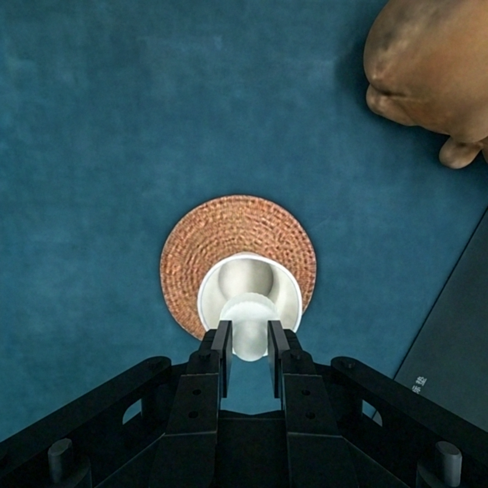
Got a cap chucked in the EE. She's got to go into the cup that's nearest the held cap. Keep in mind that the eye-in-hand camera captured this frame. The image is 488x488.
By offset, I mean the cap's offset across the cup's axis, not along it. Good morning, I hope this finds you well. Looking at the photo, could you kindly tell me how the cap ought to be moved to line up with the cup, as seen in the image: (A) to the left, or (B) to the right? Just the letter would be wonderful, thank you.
B

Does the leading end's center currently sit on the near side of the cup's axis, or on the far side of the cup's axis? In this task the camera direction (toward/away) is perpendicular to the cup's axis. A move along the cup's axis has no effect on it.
Far side

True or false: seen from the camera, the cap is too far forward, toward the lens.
False

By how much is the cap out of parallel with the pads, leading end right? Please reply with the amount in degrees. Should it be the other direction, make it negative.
0

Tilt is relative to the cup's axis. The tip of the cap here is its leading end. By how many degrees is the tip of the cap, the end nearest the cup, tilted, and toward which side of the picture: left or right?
4° to the right

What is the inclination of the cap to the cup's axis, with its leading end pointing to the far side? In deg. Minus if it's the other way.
-6

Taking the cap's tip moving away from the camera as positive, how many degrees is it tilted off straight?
-6°

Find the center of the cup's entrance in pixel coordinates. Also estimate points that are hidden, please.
[249, 307]

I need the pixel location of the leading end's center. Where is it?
[249, 320]

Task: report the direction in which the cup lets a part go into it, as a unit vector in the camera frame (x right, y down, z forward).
[-0.04, -0.11, 0.99]

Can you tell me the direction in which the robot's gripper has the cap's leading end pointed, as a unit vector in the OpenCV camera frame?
[0.01, -0.23, 0.97]

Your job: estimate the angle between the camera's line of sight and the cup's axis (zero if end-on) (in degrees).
20°

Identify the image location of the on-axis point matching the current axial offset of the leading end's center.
[250, 313]

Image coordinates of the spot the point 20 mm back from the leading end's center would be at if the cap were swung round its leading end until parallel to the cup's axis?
[251, 333]
